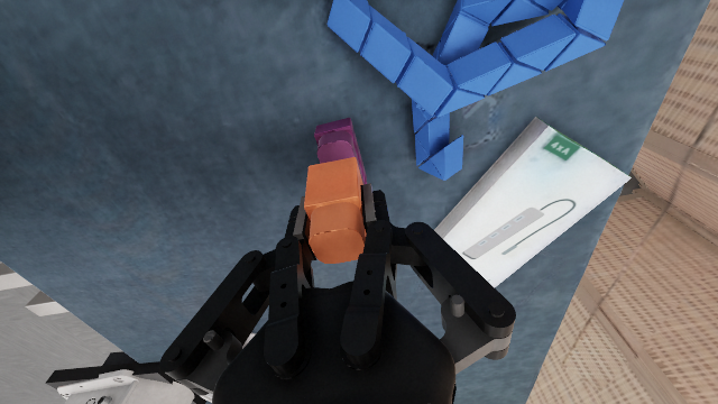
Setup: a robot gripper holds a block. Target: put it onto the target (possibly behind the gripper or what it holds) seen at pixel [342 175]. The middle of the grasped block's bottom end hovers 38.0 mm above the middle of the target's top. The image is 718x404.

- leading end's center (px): (343, 196)
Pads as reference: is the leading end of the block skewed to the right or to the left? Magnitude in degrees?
0.4 deg left
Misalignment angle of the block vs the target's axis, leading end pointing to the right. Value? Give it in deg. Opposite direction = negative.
-2.2
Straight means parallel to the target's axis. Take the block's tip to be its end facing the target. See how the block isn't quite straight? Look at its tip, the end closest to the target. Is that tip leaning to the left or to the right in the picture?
Left
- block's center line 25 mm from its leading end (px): (344, 223)
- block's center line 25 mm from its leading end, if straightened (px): (343, 219)
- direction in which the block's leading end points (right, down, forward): [-0.06, -0.69, 0.72]
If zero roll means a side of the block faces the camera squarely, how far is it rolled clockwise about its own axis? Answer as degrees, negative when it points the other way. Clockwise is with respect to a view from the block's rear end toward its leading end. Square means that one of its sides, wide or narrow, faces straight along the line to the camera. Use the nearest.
-12.7
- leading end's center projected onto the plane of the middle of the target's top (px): (344, 169)
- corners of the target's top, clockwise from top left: (313, 146), (349, 137), (367, 200), (335, 206)
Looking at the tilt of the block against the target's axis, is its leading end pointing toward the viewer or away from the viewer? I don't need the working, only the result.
toward
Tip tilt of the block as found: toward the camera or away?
As found, the tip is tilted 7.1° toward the camera.
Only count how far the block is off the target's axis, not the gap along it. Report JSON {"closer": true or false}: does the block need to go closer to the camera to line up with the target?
{"closer": false}
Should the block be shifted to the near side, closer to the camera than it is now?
No
